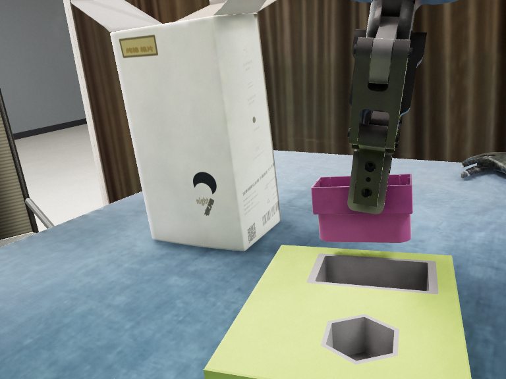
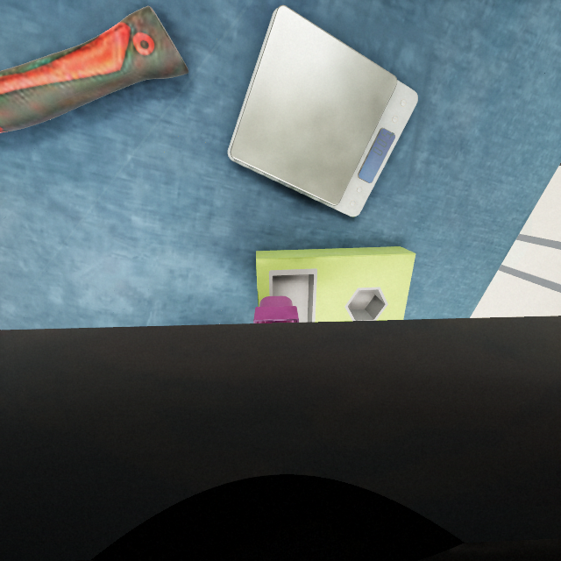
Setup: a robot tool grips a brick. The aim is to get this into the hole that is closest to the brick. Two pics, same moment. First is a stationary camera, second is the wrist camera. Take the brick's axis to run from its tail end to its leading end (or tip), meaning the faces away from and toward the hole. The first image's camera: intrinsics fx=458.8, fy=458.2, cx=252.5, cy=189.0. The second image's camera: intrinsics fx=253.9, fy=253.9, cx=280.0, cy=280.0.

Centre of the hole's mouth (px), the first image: (372, 271)
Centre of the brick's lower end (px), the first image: (364, 235)
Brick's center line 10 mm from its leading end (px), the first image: (364, 221)
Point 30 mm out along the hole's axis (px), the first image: (372, 229)
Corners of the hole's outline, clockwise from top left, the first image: (325, 255), (427, 262), (429, 291), (314, 281)
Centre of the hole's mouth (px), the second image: (292, 309)
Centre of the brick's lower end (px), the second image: (276, 326)
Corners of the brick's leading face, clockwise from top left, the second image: (258, 296), (292, 295), (292, 352), (262, 353)
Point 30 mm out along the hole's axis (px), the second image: (297, 326)
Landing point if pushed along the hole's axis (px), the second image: (275, 315)
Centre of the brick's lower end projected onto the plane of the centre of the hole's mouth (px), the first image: (365, 259)
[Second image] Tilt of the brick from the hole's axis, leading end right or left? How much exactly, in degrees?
4° right
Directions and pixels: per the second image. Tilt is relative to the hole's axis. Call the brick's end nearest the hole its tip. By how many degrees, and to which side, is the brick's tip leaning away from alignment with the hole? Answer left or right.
4 degrees, right
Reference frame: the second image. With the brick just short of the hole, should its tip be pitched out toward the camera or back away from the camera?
Back away from the camera
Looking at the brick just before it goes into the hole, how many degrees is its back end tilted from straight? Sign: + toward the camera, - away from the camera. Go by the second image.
-2°
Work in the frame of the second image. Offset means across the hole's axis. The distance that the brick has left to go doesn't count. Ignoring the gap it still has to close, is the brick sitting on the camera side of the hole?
No
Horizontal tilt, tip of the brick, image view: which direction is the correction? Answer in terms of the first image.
Left
